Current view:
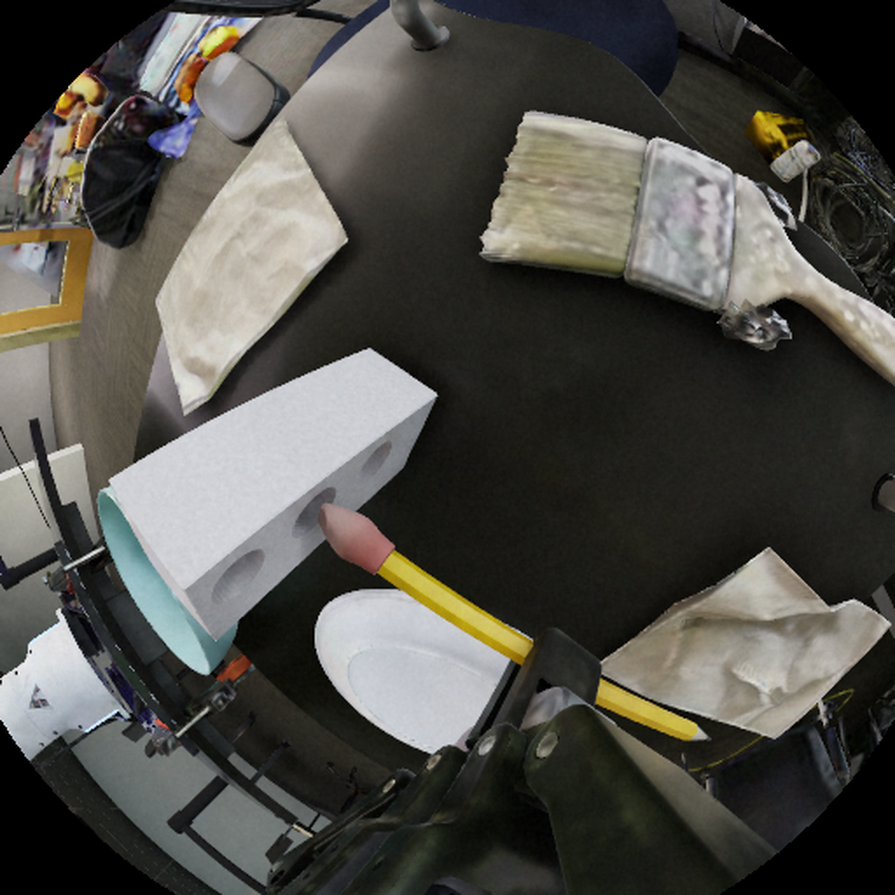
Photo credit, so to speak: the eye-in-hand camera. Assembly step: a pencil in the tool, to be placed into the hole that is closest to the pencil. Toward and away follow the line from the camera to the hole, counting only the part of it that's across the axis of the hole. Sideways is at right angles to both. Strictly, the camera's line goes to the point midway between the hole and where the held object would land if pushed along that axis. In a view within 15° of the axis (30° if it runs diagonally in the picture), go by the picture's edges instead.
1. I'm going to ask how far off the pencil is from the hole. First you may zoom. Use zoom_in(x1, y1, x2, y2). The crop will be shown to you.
zoom_in(240, 430, 460, 650)
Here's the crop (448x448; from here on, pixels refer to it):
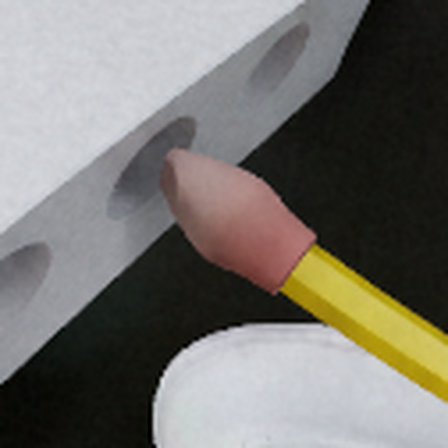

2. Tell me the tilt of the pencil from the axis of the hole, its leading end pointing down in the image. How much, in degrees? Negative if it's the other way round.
+2

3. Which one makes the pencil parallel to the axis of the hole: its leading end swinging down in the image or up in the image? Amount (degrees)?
up, 2°

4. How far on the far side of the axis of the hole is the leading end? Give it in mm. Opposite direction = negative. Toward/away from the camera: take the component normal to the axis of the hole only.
-1.6

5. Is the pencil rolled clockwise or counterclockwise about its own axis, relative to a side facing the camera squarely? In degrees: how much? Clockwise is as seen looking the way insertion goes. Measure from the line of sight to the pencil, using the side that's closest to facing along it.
clockwise, 31°

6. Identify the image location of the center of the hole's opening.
(153, 168)

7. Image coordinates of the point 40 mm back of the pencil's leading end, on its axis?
(416, 349)

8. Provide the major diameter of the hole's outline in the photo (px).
132 px

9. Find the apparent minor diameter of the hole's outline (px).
42 px

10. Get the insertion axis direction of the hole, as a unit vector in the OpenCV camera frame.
[-0.80, -0.58, 0.13]

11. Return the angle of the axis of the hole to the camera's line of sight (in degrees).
72°

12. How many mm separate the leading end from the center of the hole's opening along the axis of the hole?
1.4 mm

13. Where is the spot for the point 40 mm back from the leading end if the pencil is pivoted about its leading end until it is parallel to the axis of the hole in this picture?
(412, 358)

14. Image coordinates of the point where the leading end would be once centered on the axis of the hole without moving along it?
(160, 175)

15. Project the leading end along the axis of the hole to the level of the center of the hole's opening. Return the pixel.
(157, 158)
